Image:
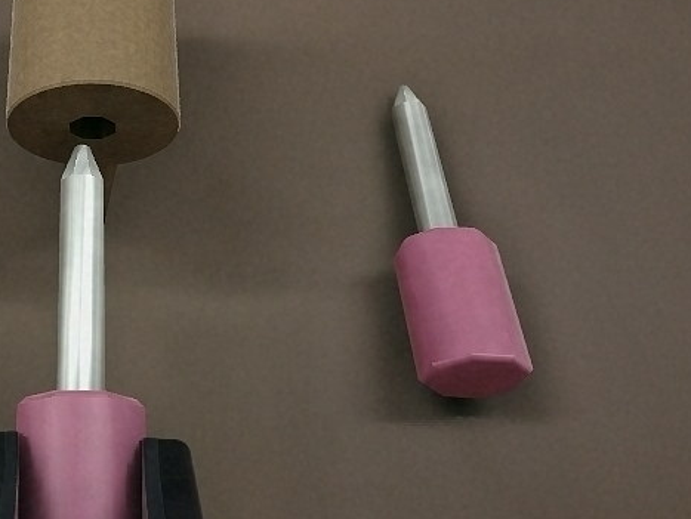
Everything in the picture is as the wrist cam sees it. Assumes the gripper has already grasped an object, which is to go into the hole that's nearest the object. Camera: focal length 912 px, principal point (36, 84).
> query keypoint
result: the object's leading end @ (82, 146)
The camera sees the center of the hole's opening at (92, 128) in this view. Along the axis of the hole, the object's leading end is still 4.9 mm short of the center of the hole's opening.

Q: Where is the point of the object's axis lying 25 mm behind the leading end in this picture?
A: (81, 289)
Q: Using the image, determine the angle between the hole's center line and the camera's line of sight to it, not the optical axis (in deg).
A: 61
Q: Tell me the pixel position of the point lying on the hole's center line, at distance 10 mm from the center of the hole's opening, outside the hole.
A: (92, 180)
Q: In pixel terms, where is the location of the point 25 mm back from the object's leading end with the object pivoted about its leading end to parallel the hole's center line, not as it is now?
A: (80, 289)
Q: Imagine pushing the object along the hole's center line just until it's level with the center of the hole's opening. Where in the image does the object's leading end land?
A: (82, 121)
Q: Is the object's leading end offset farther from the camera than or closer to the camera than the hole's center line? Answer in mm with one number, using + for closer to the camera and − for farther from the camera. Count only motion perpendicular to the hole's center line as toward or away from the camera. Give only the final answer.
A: +2.2
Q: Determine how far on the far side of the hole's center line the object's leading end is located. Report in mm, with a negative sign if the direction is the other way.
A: -2.2
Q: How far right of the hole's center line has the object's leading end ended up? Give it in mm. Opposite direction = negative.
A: -1.8
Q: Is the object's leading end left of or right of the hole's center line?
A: left
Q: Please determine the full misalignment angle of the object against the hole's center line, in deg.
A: 1
